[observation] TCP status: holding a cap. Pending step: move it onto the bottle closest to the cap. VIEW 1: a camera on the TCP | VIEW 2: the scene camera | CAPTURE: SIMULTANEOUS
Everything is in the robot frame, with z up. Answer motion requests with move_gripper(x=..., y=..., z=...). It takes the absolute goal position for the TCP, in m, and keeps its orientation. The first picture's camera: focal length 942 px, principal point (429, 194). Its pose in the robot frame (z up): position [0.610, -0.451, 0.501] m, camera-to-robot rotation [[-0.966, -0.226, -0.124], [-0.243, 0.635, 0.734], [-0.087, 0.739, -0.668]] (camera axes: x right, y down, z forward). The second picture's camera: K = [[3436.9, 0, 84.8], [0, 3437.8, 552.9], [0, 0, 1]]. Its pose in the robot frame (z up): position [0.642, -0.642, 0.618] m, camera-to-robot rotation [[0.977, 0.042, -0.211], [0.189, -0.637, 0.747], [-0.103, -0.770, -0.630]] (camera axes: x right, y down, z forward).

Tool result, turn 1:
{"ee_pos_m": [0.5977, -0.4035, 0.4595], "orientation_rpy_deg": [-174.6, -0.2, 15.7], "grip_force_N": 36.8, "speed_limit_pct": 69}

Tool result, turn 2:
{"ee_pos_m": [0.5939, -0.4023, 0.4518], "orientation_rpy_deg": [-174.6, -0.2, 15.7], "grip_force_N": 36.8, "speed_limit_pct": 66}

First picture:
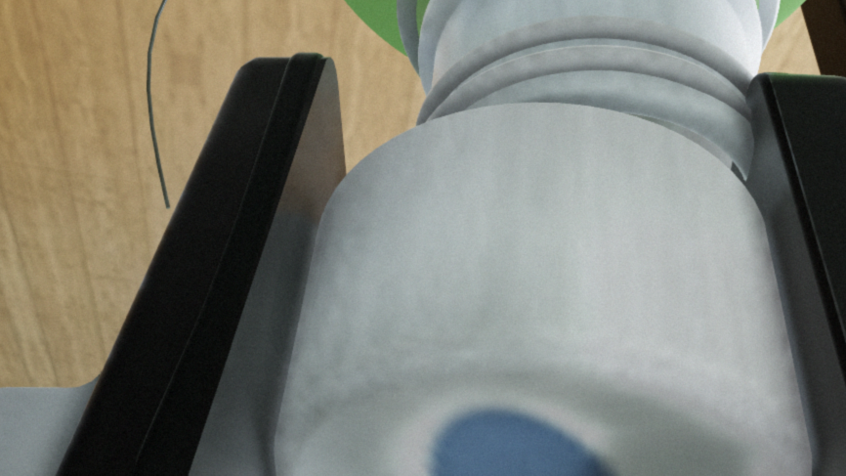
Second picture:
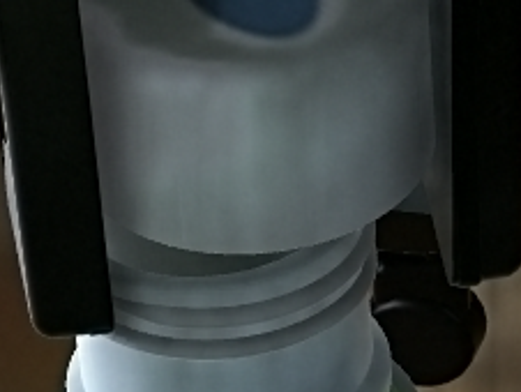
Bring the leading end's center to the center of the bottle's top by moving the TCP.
move_gripper(x=0.5894, y=-0.4018, z=0.4461)
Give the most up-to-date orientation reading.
[-174.6, -0.2, 15.7]
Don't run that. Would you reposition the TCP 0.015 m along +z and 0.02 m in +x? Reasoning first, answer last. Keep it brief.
Now at [0.5939, -0.4023, 0.4518]
Move by [0.0200, 0.0000, 0.0150]
x: 0.5939 + 0.0200 = 0.6139
y: -0.4023 + 0.0000 = -0.4023
z: 0.4518 + 0.0150 = 0.4668
So: move_gripper(x=0.6139, y=-0.4023, z=0.4668)
